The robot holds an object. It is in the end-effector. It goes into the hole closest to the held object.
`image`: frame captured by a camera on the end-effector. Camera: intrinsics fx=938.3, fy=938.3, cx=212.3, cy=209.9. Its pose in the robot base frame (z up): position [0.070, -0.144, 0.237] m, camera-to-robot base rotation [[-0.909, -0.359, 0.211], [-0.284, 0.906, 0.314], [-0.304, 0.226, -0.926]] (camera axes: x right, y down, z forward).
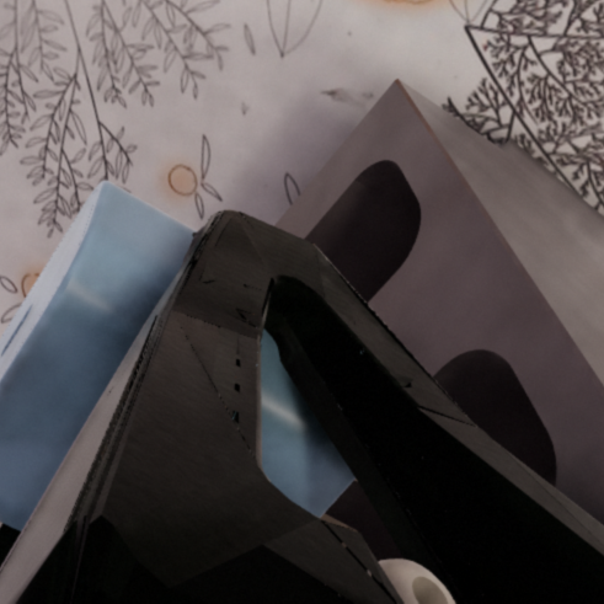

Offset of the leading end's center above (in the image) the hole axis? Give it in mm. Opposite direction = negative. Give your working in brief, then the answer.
Leading end at (386, 522), hole at (411, 508)
Gap along the axis ≈ 3.1 mm
Pushed straight in, it lands at (403, 529)
Its miss has a component of 22.2 px down in the image
Scale that way ≈ 7.34 px/mm
Offset = 22.2 / 7.34 = 3.0 mm
So: -3.0

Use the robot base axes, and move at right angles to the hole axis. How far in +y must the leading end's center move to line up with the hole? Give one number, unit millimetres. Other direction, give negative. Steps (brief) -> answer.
Move down in the image ≈ -3.0 mm, along [0.00, 0.86, 0.52]
Move away from the camera ≈ -0.1 mm, along [0.57, 0.43, -0.70]
y: -3.0 × 0.86 + -0.1 × 0.43 = -2.6 mm
So: -2.6

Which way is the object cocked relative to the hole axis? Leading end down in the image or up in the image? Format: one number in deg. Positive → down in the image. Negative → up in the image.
3

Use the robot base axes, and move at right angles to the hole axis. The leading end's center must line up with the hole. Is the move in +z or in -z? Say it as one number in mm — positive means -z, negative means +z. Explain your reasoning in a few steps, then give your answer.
Move down in the image ≈ -3.0 mm, along [0.00, 0.86, 0.52]
Move away from the camera ≈ -0.1 mm, along [0.57, 0.43, -0.70]
z: -3.0 × 0.52 + -0.1 × -0.7 = -1.5 mm
So: 1.5

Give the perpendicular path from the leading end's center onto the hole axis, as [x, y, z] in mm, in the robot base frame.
[0.0, -2.6, -1.5]

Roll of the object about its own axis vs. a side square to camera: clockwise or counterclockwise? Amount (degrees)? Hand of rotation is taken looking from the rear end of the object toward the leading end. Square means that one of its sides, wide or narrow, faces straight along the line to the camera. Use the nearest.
clockwise, 35 deg

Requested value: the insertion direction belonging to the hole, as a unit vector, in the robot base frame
[-0.82, 0.29, -0.48]

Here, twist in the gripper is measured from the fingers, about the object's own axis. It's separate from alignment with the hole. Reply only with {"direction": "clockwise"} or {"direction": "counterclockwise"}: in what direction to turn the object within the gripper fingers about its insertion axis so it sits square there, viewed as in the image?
{"direction": "clockwise"}

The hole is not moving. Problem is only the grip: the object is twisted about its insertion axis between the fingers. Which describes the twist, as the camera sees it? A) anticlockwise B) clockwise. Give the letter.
A

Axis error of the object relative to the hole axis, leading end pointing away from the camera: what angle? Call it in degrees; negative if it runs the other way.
-9

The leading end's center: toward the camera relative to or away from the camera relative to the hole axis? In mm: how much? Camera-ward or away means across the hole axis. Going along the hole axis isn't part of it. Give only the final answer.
away, 0.1 mm

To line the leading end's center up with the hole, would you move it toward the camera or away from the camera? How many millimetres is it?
toward, 0.1 mm
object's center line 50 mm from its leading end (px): (68, 357)
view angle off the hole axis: 50 deg
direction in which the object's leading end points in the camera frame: [0.85, 0.49, 0.21]
